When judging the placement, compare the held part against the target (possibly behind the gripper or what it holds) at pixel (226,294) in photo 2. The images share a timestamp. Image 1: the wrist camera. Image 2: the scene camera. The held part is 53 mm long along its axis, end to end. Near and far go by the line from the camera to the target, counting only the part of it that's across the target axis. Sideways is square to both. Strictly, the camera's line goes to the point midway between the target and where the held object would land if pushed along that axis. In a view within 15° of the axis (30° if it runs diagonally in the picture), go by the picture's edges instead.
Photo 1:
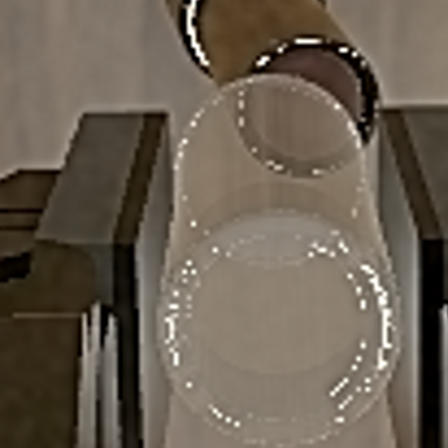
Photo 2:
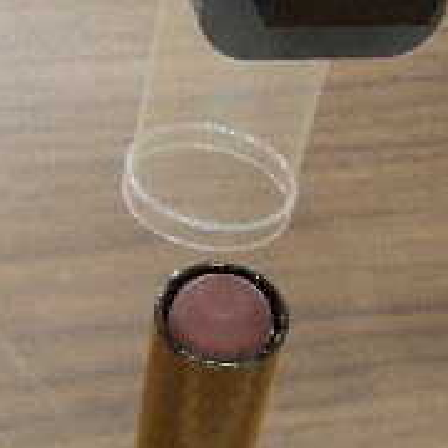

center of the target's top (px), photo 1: (314, 116)
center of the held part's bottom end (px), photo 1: (270, 166)
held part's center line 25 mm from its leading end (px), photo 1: (274, 232)
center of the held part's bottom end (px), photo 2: (207, 197)
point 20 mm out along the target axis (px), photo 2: (252, 166)
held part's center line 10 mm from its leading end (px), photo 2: (225, 120)
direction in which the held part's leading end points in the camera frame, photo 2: [-0.25, 0.77, 0.59]
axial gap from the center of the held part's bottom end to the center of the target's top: 9.5 mm
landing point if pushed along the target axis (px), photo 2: (197, 255)
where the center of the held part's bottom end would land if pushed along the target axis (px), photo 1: (256, 138)

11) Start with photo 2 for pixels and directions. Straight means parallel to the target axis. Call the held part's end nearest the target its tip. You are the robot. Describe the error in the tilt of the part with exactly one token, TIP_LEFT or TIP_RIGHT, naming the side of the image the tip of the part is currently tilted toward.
TIP_LEFT

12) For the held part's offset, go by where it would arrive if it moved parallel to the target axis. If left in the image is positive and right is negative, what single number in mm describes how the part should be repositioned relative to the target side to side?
-3.9 mm

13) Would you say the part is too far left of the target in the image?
Yes

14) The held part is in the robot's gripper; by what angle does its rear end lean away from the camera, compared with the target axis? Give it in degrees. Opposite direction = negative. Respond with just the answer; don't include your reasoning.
9.2

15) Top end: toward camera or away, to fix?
toward

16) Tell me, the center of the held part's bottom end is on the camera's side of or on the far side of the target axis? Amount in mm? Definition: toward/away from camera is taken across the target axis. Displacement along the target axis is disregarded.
4.8 mm to the far side

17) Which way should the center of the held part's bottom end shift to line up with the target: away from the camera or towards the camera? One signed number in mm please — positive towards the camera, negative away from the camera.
4.8

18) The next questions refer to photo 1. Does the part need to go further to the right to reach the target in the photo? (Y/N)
Y

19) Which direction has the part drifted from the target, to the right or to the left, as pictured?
It has drifted to the left.
